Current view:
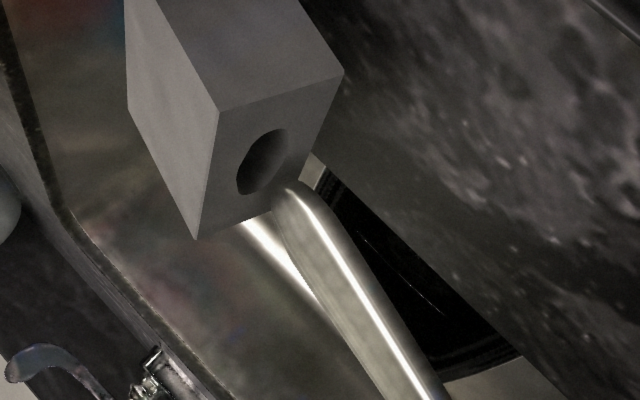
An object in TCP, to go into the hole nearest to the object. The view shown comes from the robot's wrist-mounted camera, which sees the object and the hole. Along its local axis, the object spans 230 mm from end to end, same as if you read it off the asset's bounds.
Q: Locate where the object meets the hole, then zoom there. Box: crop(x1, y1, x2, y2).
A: crop(150, 50, 490, 390)
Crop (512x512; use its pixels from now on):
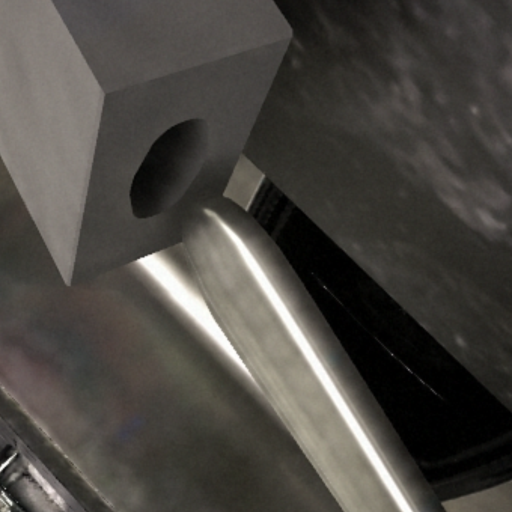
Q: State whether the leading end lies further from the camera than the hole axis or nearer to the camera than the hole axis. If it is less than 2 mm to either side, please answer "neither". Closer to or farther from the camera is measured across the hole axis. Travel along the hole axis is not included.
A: further
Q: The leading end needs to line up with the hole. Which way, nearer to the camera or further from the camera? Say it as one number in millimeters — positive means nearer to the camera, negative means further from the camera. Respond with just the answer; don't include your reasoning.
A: +8.7
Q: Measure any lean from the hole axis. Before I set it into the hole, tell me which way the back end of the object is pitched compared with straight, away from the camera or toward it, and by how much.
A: Away from the camera by 2°
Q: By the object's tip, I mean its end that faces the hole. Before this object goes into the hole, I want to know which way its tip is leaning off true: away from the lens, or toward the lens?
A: Toward the lens
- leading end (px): (191, 203)
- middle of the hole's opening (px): (168, 172)
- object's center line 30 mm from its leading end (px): (318, 396)
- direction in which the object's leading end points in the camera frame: [-0.54, -0.80, 0.27]
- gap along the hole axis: 1.7 mm
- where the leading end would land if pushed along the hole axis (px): (185, 193)
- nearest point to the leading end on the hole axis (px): (175, 183)
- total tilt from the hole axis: 4°
